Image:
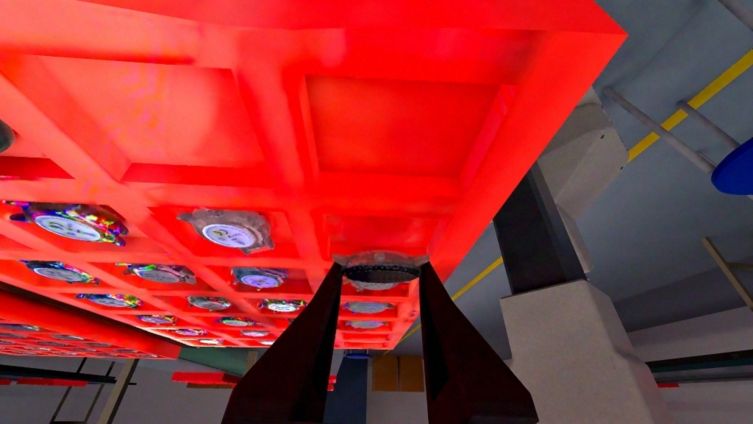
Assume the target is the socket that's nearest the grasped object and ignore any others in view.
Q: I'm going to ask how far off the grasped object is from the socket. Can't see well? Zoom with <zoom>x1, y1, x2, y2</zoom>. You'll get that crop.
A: <zoom>250, 80, 540, 370</zoom>
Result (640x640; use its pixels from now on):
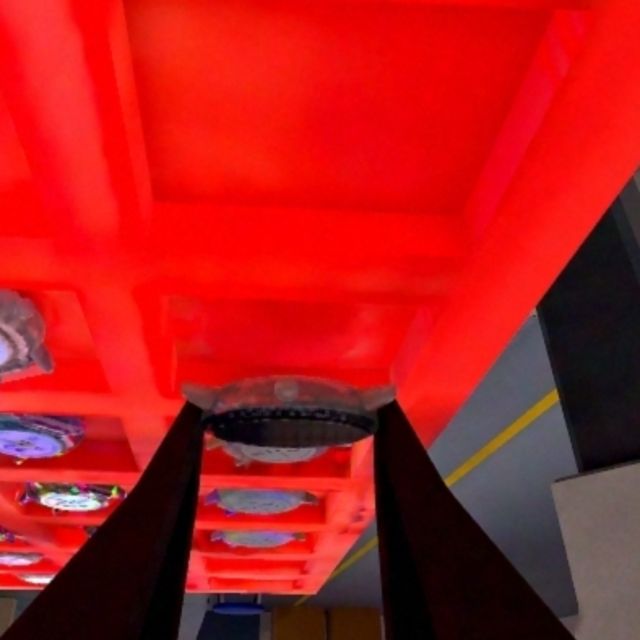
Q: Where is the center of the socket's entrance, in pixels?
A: [291, 355]
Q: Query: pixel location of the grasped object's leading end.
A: [289, 390]
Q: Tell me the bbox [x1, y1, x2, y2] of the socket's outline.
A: [152, 293, 445, 402]
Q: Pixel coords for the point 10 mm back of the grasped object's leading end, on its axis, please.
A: [289, 430]
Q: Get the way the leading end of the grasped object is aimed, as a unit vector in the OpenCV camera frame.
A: [0.02, -0.92, 0.40]
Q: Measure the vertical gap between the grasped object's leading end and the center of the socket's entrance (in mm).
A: 13.0
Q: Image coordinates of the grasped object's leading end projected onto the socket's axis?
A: [291, 400]
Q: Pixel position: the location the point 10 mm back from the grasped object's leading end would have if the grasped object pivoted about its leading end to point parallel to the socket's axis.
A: [289, 428]
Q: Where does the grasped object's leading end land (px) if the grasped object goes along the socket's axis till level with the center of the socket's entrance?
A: [289, 344]
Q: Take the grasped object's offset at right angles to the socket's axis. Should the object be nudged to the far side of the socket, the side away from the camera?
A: Yes
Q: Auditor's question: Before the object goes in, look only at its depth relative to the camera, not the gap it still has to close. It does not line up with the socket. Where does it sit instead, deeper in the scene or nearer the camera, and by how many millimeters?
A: Nearer the camera, 6.2 mm
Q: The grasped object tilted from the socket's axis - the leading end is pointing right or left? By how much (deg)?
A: 0.5° right
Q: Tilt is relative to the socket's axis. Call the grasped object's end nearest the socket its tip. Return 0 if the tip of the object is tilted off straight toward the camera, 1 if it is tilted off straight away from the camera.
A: 0
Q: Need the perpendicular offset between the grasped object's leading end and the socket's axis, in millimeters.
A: 6.2
